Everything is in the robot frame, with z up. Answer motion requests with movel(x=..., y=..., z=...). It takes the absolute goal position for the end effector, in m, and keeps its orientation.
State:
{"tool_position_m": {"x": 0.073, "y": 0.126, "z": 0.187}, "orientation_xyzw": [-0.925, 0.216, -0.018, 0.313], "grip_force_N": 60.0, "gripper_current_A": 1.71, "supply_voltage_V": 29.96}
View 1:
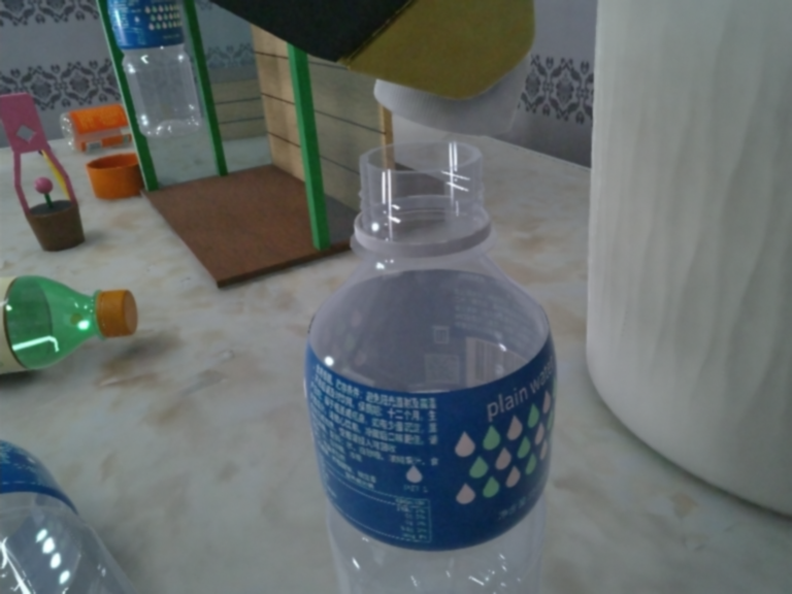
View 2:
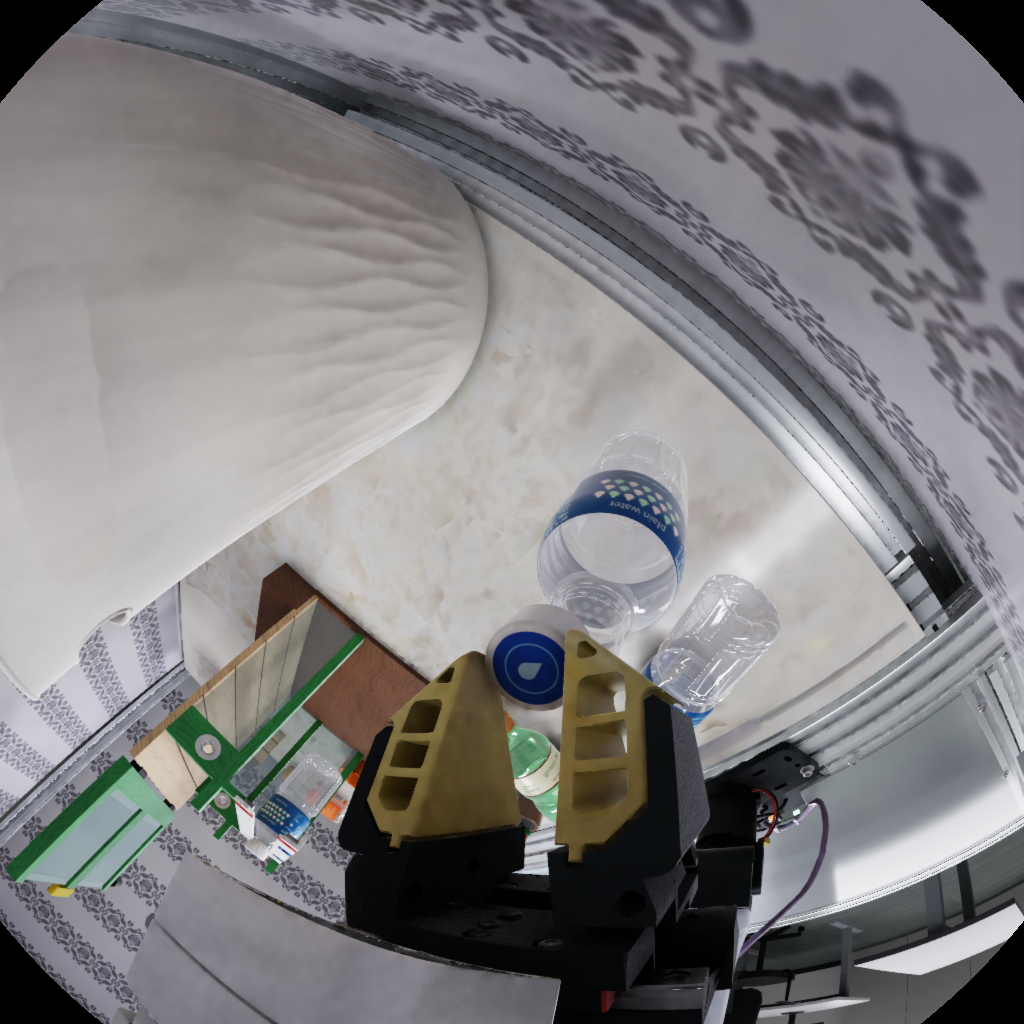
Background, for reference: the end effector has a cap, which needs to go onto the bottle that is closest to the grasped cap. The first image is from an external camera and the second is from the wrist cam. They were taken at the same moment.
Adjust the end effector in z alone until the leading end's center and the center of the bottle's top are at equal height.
movel(x=0.073, y=0.126, z=0.179)
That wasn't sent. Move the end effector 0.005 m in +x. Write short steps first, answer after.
Now at {"x": 0.073, "y": 0.126, "z": 0.187}
Move by {"x": 0.005, "y": 0.000, "z": 0.000}
x: 0.073 + 0.005 = 0.078
y: 0.126 + 0.000 = 0.126
z: 0.187 + 0.000 = 0.187
Answer: movel(x=0.078, y=0.126, z=0.187)
